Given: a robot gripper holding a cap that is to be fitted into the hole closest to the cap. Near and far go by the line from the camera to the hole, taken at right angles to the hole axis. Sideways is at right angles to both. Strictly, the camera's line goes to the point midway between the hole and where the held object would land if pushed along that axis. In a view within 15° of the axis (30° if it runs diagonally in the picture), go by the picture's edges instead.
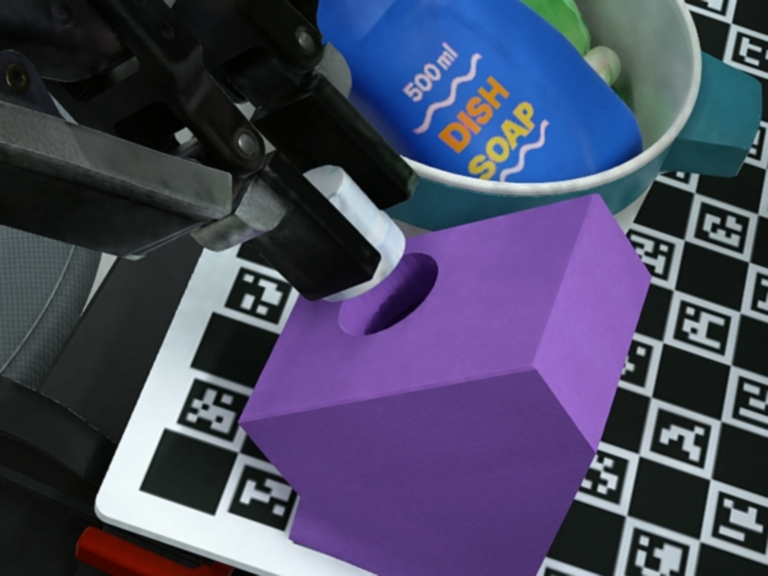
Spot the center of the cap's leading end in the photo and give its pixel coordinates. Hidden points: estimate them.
[360, 264]
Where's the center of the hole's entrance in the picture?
[387, 293]
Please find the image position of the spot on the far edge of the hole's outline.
[370, 270]
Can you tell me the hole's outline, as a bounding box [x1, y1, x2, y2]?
[338, 253, 437, 335]
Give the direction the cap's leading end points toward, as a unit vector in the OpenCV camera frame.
[0.48, 0.69, 0.53]
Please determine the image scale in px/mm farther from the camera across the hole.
2.1
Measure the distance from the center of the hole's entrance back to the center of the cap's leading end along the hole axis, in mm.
8 mm
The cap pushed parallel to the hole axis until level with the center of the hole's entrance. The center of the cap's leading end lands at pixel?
[377, 288]
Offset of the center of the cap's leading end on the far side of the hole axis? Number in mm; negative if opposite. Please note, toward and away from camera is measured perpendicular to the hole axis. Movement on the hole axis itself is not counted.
5
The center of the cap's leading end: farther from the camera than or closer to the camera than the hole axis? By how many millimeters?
Farther, 5 mm
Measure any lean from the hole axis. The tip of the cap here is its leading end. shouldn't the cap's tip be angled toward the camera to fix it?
yes
